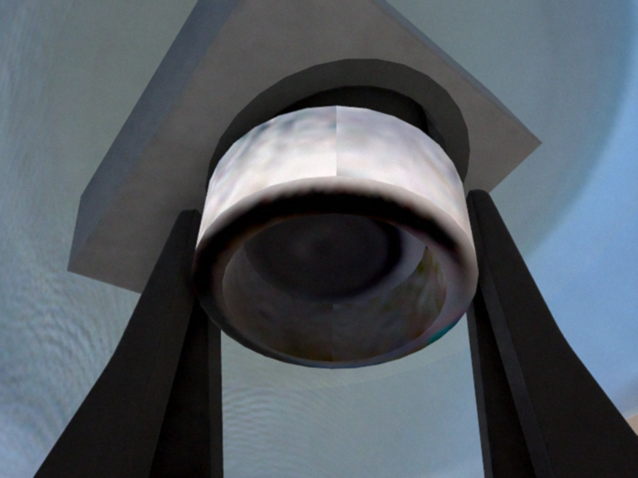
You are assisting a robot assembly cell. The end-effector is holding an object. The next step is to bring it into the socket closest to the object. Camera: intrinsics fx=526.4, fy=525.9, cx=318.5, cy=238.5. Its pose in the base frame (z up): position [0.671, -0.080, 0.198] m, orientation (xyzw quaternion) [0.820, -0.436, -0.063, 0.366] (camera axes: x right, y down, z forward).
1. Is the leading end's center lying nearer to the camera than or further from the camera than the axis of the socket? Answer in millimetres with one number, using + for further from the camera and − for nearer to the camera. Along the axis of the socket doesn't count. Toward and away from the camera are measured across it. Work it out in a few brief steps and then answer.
Leading end at [334, 221], socket at [342, 189]
Gap along the axis ≈ 19.7 mm
Pushed straight in, it lands at [315, 170]
Its miss has a component of 27.8 px nearer to the camera
Scale that way ≈ 3.16 px/mm
Offset = 27.8 / 3.16 = 8.8 mm
So: -8.8
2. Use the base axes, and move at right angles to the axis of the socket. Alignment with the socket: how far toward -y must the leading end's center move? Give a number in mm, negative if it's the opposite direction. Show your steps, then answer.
Move to the right ≈ 4.5 mm, along [0.84, -0.54, 0.00]
Move further from the camera ≈ 8.8 mm, along [-0.54, -0.84, 0.00]
y: 4.5 × -0.54 + 8.8 × -0.84 = -9.8 mm
So: 9.8
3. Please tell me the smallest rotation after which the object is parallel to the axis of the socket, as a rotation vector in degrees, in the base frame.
[10, 10, 0]
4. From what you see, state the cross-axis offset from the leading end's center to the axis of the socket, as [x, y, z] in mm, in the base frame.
[-1.0, -9.8, 0.0]
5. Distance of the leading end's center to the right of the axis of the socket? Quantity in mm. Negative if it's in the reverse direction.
-4.5
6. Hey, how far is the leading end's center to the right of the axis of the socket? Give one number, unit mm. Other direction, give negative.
-4.5
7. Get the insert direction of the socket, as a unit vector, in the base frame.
[0.00, 0.00, -1.00]
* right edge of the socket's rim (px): [446, 146]
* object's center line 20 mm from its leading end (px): [333, 290]
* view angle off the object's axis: 41°
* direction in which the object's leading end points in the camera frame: [0.03, -0.69, 0.73]
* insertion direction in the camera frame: [-0.22, -0.65, 0.72]
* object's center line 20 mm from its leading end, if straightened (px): [359, 287]
